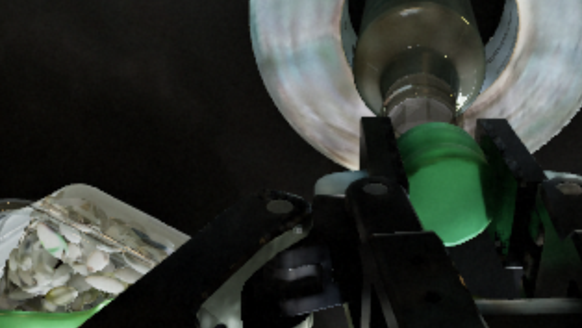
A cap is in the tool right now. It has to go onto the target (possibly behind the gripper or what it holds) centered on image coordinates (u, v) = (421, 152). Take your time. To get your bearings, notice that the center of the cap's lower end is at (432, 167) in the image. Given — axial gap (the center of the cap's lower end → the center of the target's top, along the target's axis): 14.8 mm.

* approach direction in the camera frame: [0.10, -0.49, 0.87]
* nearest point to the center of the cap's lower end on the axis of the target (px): (422, 179)
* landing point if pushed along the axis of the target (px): (430, 141)
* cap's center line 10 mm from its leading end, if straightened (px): (433, 187)

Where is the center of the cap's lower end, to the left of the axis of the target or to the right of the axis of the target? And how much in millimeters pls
2.7 mm right

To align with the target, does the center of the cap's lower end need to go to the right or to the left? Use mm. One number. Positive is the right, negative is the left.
-2.7

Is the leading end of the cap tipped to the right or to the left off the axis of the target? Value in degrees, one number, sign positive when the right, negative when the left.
-8

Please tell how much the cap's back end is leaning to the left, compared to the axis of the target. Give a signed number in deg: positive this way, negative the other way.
-8

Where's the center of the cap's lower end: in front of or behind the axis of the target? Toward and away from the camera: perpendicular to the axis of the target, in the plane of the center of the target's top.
in front

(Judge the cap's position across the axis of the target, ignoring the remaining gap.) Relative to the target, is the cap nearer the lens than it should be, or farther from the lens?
Nearer
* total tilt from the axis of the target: 8 deg
